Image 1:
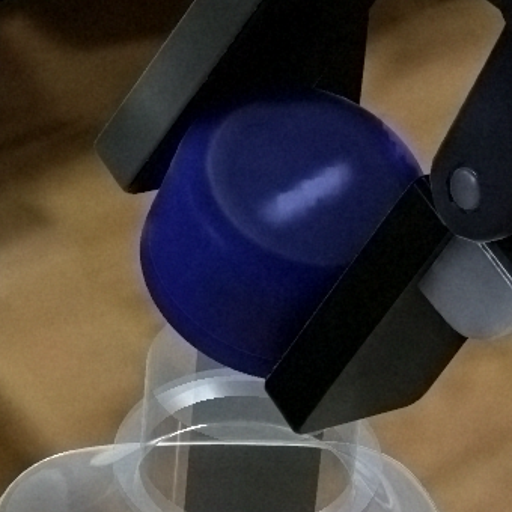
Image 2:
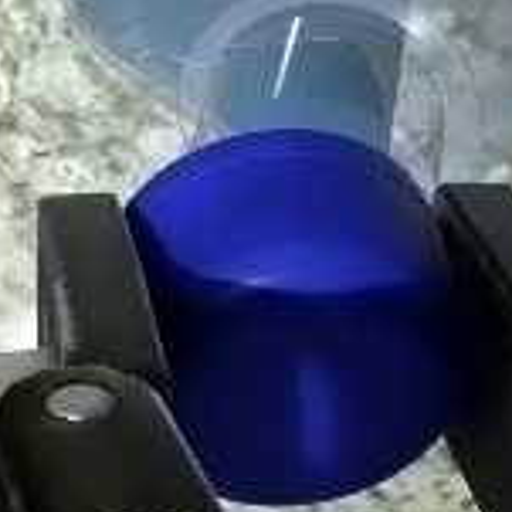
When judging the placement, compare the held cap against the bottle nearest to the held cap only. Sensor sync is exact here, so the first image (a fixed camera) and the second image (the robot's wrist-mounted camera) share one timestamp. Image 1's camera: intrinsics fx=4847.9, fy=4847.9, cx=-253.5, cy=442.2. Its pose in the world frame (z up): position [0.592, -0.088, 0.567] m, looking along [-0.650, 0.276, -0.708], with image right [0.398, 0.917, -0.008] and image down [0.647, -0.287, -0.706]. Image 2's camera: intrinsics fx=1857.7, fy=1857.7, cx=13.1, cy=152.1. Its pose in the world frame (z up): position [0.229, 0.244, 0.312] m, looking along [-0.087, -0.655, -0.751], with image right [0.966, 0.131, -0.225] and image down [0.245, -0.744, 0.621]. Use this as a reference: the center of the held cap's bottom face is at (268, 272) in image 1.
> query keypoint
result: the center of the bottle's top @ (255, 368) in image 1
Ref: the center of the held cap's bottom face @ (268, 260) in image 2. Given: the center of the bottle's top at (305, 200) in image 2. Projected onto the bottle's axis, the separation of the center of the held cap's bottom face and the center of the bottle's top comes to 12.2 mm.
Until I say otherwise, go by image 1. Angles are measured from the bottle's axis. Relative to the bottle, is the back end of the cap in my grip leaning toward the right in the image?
Yes

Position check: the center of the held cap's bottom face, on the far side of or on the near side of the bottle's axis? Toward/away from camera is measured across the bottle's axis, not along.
Far side

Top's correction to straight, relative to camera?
10.0° away from the camera.

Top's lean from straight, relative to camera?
10.0° toward the camera.
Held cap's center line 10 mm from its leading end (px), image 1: (291, 222)
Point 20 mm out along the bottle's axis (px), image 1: (267, 242)
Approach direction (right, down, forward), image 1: [0.01, 0.71, 0.71]
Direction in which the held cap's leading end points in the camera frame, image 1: [-0.18, 0.54, 0.82]
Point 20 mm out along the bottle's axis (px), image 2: (281, 342)
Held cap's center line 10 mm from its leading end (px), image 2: (286, 333)
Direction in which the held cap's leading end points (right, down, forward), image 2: [-0.04, -0.59, 0.80]
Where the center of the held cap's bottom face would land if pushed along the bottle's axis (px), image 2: (284, 177)
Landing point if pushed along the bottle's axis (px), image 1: (261, 348)

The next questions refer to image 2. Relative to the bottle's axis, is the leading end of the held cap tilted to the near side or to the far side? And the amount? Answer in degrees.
3.9° to the far side

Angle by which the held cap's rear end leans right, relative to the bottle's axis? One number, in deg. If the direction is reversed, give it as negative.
15.2

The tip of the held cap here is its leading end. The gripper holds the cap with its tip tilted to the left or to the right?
The tip is tilted to the left.
